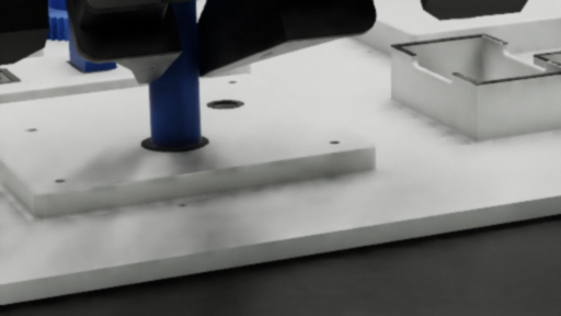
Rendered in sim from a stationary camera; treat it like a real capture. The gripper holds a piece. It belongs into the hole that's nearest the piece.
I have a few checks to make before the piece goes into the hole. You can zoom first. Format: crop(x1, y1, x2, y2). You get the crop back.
crop(120, 20, 260, 160)
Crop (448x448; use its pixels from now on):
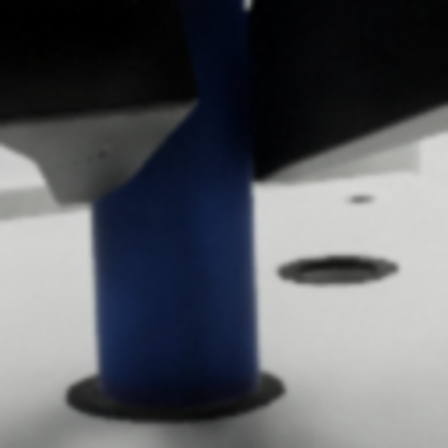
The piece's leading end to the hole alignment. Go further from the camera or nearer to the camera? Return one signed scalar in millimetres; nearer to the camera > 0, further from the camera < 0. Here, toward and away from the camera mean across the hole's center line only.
0.3
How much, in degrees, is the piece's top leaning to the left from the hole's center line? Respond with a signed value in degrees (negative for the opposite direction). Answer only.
-0.1
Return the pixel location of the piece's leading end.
(179, 389)
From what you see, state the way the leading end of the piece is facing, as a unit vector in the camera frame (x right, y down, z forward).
[0.03, 0.96, 0.28]
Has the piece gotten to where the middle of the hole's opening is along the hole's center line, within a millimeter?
yes
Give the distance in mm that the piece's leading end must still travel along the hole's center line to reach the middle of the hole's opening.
0.2 mm
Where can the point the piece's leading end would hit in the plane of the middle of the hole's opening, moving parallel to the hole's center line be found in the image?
(179, 391)
